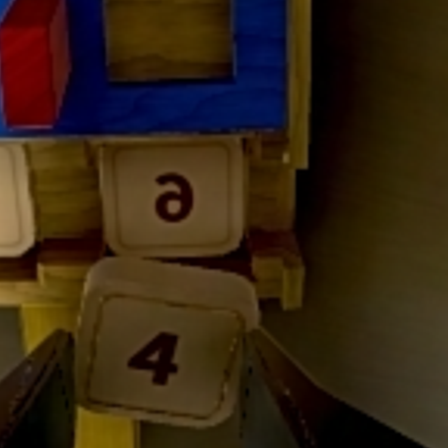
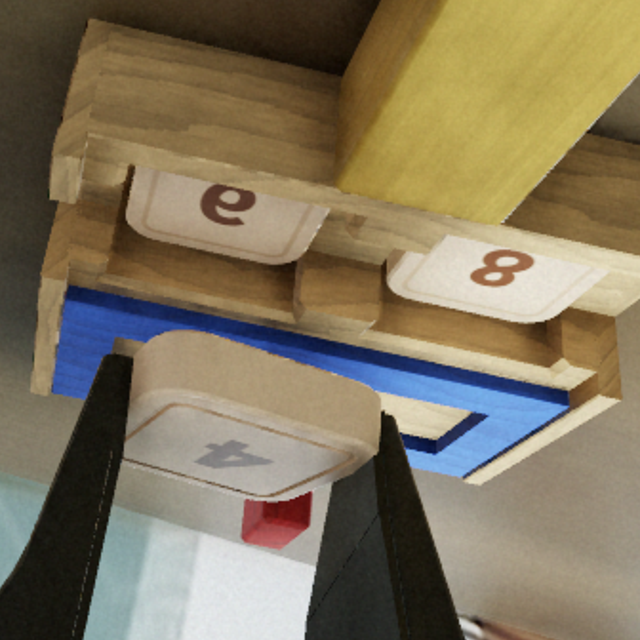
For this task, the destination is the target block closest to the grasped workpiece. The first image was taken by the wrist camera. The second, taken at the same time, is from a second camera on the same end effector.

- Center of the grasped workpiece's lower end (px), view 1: (161, 332)
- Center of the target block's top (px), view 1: (172, 197)
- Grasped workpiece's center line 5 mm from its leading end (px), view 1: (161, 350)
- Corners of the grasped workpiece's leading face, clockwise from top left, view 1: (91, 248), (262, 275), (224, 404), (67, 382)
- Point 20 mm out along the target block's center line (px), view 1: (174, 251)
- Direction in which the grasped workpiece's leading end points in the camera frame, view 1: [0.02, -0.30, 0.95]
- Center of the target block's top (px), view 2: (227, 205)
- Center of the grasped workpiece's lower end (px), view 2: (232, 395)
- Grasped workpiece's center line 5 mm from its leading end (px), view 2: (227, 434)
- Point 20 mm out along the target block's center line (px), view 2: (209, 328)
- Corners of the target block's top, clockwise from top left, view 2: (145, 123), (356, 170), (295, 272), (120, 234)
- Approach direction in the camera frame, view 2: [0.16, -0.86, 0.48]
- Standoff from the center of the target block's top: 32.4 mm
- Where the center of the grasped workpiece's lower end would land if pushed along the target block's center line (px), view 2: (260, 176)
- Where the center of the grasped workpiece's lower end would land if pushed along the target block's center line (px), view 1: (160, 235)
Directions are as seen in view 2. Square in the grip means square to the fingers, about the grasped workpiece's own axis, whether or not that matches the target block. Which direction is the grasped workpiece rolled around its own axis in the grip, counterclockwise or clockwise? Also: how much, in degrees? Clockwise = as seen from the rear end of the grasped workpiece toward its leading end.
12° clockwise
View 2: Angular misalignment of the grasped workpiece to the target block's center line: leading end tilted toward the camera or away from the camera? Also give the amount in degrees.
1° toward
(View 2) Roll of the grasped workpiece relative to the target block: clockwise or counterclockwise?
Clockwise
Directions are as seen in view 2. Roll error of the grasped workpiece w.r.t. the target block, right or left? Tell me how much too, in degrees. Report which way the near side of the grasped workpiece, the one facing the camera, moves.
13° right
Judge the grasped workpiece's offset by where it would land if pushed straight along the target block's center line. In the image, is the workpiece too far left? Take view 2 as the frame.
No
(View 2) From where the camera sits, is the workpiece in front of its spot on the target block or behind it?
in front
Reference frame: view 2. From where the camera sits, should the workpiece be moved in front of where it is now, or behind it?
behind
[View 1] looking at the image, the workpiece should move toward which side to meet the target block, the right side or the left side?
the right side
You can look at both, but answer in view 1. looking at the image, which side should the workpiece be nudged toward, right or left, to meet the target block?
right
